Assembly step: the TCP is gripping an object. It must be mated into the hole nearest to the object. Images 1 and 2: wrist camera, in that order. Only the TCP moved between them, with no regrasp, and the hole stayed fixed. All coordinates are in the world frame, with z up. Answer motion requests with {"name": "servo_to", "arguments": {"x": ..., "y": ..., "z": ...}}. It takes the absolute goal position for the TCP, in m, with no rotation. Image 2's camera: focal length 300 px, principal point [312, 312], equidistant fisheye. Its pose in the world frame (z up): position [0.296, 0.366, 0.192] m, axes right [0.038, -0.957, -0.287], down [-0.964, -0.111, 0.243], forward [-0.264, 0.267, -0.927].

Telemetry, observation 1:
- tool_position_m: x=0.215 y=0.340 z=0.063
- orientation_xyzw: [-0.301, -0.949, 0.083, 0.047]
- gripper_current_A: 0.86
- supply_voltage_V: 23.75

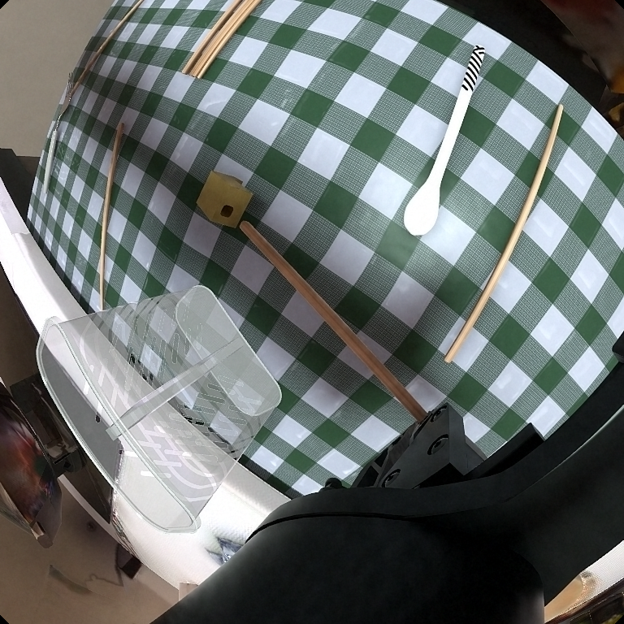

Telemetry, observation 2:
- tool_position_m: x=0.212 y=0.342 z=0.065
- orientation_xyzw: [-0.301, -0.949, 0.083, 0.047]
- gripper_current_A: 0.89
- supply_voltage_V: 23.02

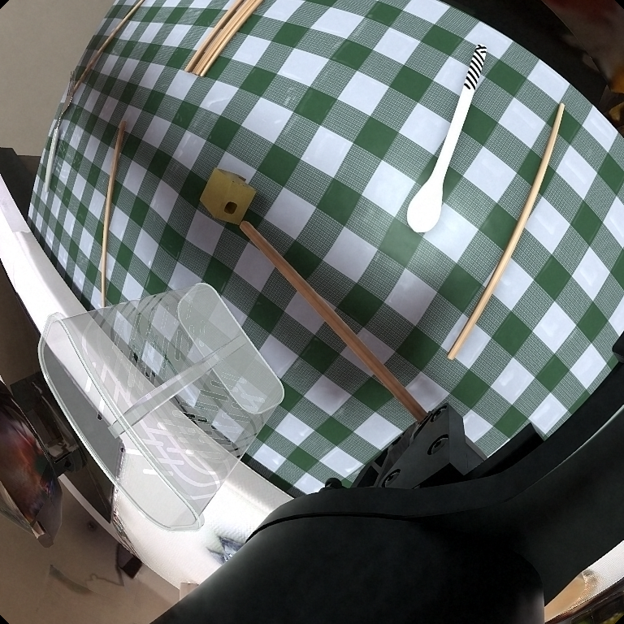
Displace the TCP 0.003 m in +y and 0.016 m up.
{"name": "servo_to", "arguments": {"x": 0.212, "y": 0.345, "z": 0.081}}
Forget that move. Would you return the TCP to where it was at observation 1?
{"name": "servo_to", "arguments": {"x": 0.215, "y": 0.340, "z": 0.063}}
